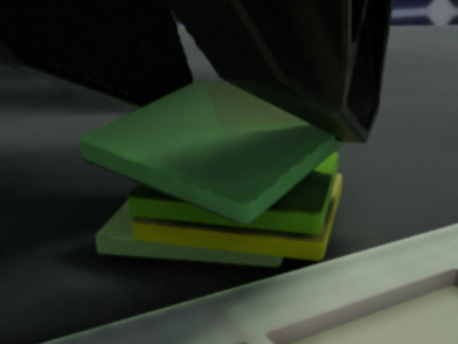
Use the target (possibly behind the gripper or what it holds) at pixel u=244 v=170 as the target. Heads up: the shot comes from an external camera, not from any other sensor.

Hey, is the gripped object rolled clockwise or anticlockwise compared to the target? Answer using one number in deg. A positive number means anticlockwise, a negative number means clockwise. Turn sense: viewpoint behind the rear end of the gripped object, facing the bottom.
-21

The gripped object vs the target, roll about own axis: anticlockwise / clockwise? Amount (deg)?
clockwise, 21 deg

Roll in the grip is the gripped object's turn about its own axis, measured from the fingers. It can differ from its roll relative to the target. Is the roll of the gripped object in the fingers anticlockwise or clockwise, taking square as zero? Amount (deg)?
anticlockwise, 2 deg

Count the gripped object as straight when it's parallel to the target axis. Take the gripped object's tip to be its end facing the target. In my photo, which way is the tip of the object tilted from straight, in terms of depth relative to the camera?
Away from the camera

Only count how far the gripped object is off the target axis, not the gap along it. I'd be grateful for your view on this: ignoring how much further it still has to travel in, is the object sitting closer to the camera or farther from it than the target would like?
closer

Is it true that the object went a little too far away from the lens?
No

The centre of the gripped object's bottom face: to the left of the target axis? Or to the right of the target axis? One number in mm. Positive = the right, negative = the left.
-3.4

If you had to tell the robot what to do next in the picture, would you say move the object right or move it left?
I'd say move it right.
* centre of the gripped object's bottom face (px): (221, 149)
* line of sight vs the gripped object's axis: 61 deg
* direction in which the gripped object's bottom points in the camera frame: [-0.05, 0.84, 0.54]
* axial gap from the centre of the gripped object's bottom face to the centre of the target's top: 5.2 mm
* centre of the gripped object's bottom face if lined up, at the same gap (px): (244, 137)
